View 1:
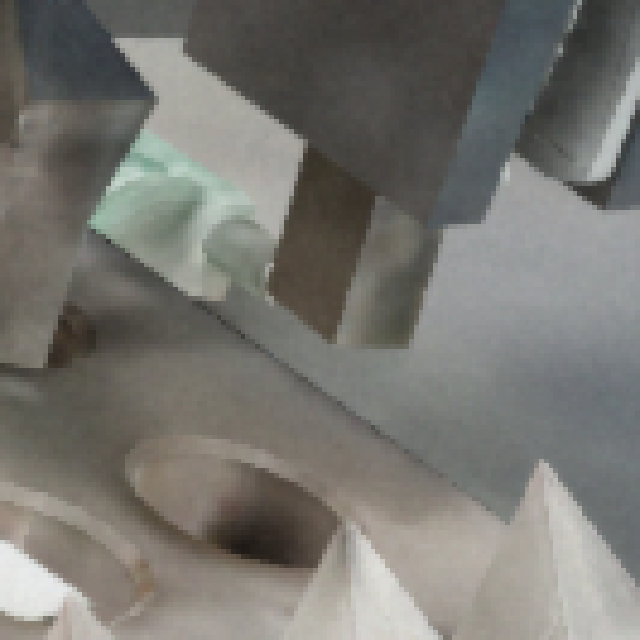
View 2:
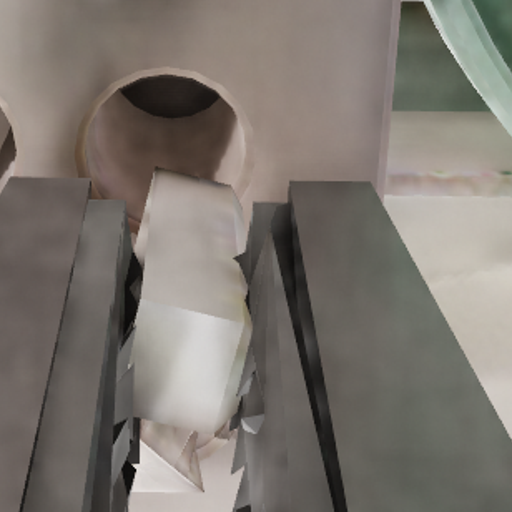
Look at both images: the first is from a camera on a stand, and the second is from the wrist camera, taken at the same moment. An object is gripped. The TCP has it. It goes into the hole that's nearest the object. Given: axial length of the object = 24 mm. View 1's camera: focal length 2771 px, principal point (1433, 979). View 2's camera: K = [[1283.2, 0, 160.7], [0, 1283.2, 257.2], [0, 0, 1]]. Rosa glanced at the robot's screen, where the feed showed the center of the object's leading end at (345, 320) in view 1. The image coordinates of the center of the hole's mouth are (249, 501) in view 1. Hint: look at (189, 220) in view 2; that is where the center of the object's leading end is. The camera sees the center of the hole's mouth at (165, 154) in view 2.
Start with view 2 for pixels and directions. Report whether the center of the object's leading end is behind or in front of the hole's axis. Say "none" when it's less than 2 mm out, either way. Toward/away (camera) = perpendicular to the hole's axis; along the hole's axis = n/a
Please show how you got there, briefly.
View 2: leading end at (189, 220), hole at (165, 154)
View 1: leading end at (345, 320), hole at (249, 501)
Let g be the gap along the axis, d the offset away from view 2's camera, and s the offset to the right in view 2
s ≈ 1.8 mm
In view 2 it looks 4.2 mm out along the axis: 0.32 g + 0.95 d - 0.03 s = 4.2
In view 1 it looks 11.3 mm out along the axis: 0.89 g - 0.26 d + 0.37 s = 11.3
Solving: g = 12.1 mm, d = 0.4 mm
So: none
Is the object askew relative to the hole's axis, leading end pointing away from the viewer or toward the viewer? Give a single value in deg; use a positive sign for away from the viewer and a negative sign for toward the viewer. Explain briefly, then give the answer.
If it were straight, the object would be seen about 21° from end-on
It's seen about 18° from end-on
Its back end leans 21 - 18 = 3° toward the viewer, so its leading end points away from the viewer
So: 3
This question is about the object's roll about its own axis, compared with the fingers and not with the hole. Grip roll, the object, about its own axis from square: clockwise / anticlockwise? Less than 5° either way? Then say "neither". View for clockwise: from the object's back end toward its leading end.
clockwise
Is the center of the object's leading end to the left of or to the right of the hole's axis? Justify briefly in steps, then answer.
Leading end at (189, 220), hole at (165, 154)
Gap along the axis ≈ 12.0 mm
Pushed straight in, it lands at (190, 161)
Its miss has a component of 25.2 px to the right
Scale that way ≈ 13.64 px/mm
Offset = 25.2 / 13.64 = 1.8 mm
So: right
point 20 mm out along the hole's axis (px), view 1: (363, 189)
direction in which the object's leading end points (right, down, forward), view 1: [-0.43, 0.80, 0.42]
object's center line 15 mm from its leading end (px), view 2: (187, 304)
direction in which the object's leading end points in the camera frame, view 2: [0.03, -0.33, 0.94]
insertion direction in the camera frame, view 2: [0.02, -0.39, 0.92]
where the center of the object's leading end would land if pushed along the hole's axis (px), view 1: (278, 501)
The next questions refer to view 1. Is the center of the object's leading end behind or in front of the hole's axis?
behind
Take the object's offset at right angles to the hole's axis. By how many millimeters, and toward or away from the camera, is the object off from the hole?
1.3 mm away from the camera.
